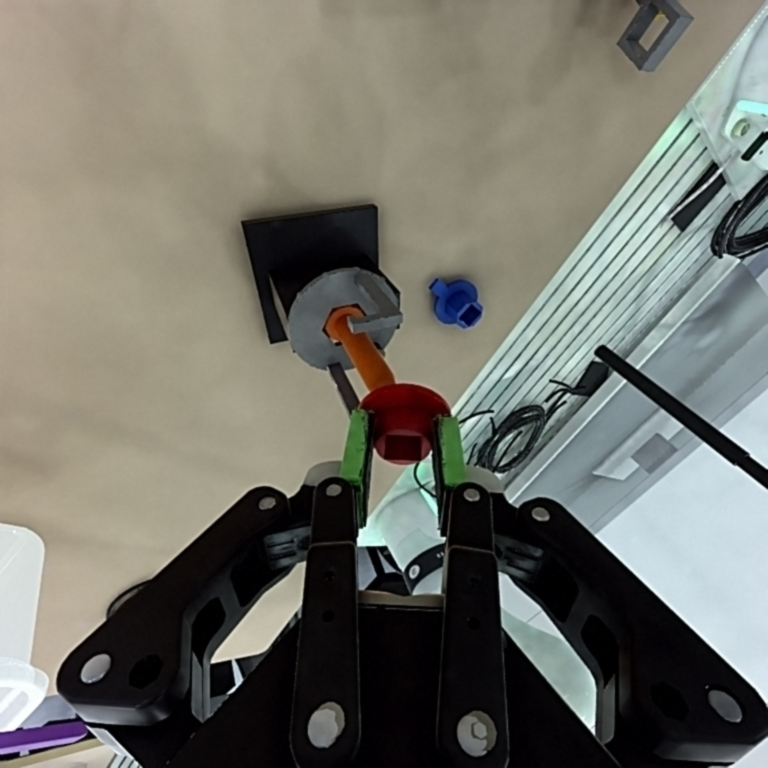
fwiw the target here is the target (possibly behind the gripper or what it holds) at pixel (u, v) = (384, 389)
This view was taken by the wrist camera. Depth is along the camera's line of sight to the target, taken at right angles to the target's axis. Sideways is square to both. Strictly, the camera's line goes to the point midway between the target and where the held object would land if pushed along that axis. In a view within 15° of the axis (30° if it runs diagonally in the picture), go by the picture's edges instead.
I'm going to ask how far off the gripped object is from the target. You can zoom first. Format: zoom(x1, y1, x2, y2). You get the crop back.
zoom(310, 320, 480, 490)
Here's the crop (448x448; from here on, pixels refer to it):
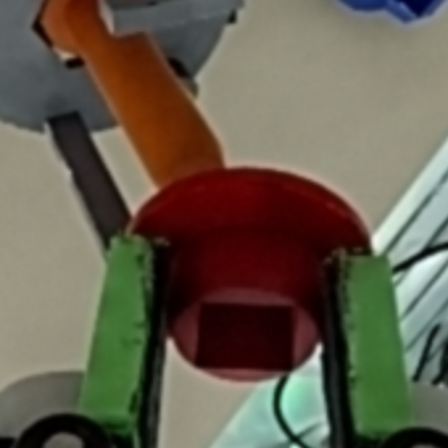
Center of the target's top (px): [197, 182]
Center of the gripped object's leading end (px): [247, 260]
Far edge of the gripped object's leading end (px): [285, 338]
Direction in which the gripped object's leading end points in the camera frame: [0.06, -0.65, 0.76]
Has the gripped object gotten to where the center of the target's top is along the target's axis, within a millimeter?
No
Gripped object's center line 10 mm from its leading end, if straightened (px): [273, 303]
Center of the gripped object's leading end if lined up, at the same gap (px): [245, 261]
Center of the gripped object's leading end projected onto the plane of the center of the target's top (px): [198, 180]
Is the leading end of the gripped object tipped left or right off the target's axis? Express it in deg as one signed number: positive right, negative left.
23
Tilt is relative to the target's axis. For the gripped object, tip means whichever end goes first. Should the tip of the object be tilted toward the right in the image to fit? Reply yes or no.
no
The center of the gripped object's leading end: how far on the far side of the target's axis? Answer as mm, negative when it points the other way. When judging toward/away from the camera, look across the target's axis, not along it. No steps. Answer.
0
